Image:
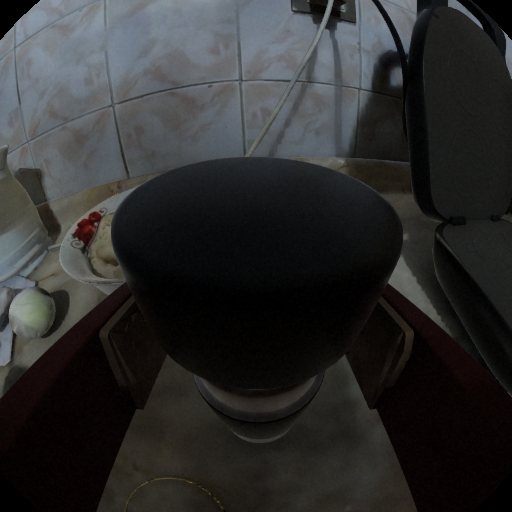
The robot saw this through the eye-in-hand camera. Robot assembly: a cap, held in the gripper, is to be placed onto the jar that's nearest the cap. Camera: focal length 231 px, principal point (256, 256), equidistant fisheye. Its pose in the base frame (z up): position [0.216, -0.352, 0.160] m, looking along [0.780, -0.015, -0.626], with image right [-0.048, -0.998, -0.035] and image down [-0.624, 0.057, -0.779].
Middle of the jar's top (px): (256, 323)
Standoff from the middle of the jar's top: 1.56 cm
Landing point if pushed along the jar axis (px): (257, 321)
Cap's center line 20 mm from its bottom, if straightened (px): (251, 201)

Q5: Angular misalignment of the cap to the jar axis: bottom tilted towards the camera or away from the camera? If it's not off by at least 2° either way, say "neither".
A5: neither

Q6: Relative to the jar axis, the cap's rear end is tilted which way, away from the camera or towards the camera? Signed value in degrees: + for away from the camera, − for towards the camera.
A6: 1

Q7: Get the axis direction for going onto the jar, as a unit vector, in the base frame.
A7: [0.00, 0.00, -1.00]

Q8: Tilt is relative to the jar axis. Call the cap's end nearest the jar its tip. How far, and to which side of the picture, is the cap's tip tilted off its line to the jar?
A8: 3° to the left

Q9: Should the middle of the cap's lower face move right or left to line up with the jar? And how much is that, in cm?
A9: Left, 0.03 cm

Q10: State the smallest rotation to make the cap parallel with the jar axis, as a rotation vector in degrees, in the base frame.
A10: [-3, -1, 0]
